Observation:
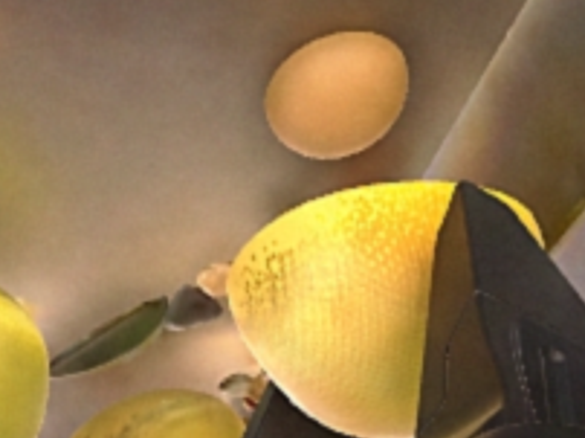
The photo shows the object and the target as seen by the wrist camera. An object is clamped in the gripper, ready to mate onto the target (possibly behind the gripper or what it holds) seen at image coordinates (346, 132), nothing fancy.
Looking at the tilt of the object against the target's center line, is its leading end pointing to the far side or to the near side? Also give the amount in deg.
4 degrees to the near side

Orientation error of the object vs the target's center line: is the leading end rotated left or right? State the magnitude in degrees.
1 degree left

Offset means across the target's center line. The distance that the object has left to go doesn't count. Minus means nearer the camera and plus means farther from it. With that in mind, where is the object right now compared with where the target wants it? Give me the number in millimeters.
+1 mm

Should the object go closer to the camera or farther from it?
Closer

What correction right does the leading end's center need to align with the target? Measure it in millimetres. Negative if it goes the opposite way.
-2

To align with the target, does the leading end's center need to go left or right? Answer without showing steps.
left

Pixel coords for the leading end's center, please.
(392, 271)

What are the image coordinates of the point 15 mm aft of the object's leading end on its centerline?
(412, 344)

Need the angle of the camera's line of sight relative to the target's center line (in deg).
47

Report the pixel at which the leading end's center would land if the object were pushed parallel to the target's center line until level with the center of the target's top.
(356, 134)

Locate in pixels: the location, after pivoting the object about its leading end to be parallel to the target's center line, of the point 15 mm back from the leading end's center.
(410, 342)

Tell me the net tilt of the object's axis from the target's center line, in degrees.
4
